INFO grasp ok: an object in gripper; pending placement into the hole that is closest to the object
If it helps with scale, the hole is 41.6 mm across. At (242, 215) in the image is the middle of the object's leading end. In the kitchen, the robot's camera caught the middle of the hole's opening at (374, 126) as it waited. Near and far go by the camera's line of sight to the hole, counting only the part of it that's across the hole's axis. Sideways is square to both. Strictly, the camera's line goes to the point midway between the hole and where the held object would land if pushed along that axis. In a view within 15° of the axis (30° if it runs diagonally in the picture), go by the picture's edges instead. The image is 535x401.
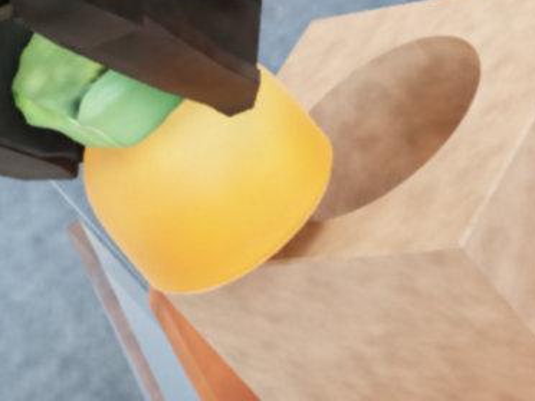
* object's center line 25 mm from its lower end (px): (152, 106)
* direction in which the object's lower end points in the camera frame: [0.54, 0.71, 0.45]
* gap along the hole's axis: 5 mm
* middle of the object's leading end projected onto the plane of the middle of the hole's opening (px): (261, 236)
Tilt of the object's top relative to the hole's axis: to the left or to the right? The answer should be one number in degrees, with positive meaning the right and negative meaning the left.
+1
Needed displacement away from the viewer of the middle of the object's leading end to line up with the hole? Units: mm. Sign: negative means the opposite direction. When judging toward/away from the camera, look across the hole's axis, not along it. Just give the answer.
+3
